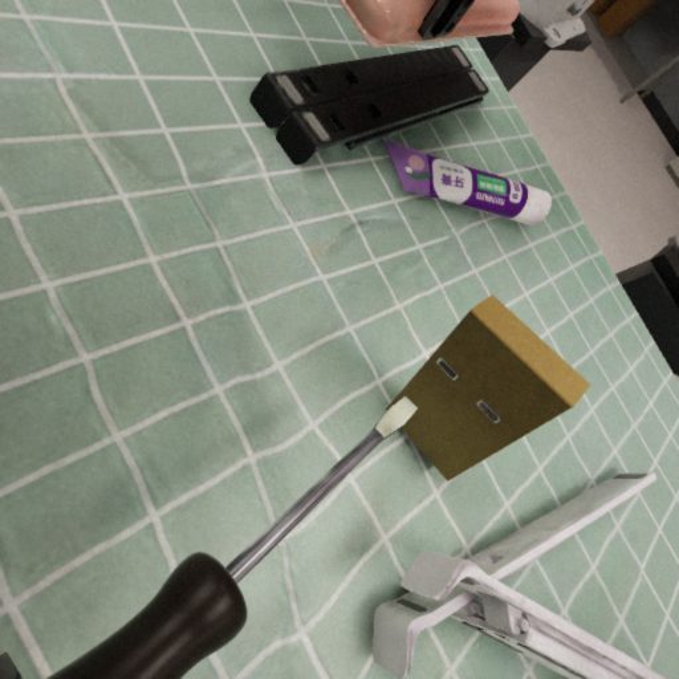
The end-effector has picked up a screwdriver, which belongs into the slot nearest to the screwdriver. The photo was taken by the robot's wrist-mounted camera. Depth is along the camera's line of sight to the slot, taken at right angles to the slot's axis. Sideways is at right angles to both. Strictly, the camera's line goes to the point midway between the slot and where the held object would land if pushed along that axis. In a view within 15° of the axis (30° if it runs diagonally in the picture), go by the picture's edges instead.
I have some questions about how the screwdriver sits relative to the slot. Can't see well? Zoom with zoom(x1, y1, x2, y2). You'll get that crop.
zoom(330, 270, 510, 450)
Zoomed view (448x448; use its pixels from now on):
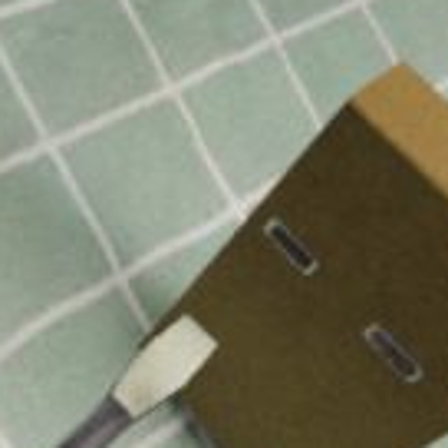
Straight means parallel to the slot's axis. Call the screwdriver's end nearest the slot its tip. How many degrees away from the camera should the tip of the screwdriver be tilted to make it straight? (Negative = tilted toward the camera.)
-6°
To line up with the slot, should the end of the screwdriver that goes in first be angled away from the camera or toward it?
toward
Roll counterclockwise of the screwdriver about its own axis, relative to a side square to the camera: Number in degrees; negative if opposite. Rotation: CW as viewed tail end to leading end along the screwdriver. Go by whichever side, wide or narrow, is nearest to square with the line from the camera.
4
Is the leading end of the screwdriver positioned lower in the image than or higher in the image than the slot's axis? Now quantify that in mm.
1.8 mm lower
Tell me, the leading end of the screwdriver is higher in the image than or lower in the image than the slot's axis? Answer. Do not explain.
Lower
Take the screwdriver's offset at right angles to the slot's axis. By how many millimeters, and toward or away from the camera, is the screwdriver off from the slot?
3.2 mm toward the camera.
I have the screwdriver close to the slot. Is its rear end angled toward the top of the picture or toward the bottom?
Bottom
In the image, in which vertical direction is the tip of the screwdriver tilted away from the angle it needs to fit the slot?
Up
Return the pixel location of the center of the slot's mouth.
[290, 246]
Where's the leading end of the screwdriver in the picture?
[200, 330]
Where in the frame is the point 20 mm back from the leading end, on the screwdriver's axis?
[138, 391]
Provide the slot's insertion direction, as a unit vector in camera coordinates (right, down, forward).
[0.72, -0.41, 0.56]
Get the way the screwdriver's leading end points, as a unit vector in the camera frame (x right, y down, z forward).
[0.64, -0.40, 0.66]
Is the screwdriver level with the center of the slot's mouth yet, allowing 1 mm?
No
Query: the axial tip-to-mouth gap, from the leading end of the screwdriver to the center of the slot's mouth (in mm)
33.2
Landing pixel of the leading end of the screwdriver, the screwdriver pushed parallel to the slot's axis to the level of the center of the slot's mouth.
[305, 246]
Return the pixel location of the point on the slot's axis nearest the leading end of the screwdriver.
[186, 329]
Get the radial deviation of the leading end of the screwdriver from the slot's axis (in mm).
3.6
